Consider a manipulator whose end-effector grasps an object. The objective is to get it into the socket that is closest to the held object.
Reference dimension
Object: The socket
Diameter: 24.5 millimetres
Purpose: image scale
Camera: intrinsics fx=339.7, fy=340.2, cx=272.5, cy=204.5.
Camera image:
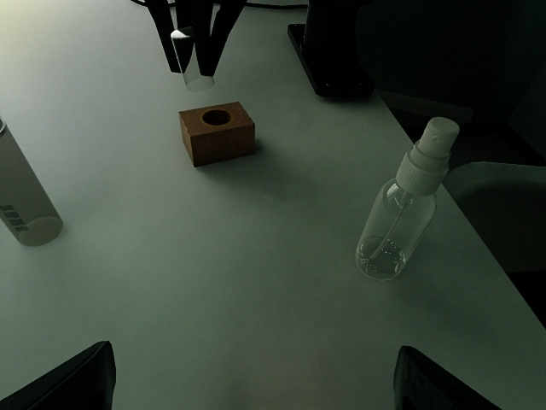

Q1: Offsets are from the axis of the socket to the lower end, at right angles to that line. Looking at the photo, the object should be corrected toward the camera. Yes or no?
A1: Yes
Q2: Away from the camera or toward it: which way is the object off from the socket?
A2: away
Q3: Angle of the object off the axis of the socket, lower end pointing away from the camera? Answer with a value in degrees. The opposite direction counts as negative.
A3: -2
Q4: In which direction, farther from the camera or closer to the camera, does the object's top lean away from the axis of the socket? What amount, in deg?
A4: 2° farther
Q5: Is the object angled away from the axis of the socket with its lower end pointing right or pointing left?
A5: right
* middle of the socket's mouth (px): (216, 117)
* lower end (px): (200, 84)
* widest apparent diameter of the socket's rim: 29 px
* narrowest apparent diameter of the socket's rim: 15 px
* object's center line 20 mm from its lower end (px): (193, 60)
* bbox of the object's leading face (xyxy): [185, 77, 214, 92]
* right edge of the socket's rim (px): (231, 116)
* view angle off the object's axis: 65°
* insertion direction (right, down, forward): [-0.06, 0.69, 0.72]
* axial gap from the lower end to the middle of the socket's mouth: 2.68 cm
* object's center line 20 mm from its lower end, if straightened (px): (197, 60)
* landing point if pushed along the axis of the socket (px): (203, 113)
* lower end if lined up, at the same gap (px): (214, 88)
